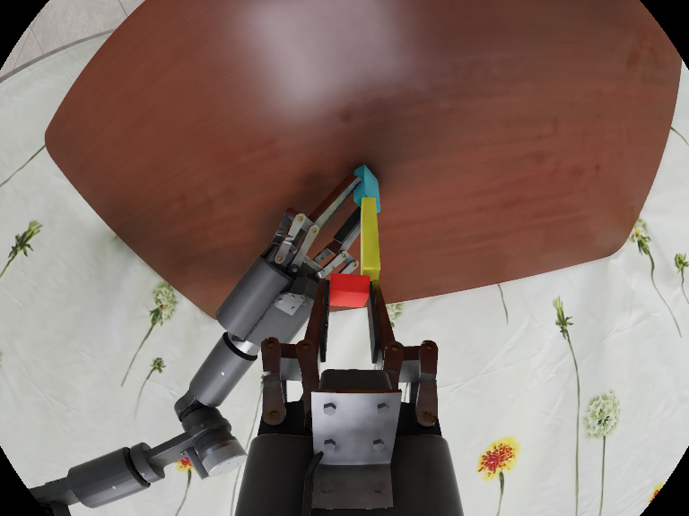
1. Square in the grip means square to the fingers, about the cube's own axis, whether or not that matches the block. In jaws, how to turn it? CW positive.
-7.5°
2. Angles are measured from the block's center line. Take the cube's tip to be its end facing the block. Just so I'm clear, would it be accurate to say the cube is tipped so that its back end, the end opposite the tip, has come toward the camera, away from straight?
No
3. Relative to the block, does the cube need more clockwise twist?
No.
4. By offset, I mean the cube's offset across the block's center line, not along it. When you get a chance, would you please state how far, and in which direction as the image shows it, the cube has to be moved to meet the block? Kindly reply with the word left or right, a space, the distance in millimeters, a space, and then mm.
right 17.3 mm
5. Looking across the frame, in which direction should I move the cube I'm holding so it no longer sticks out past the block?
To the right.
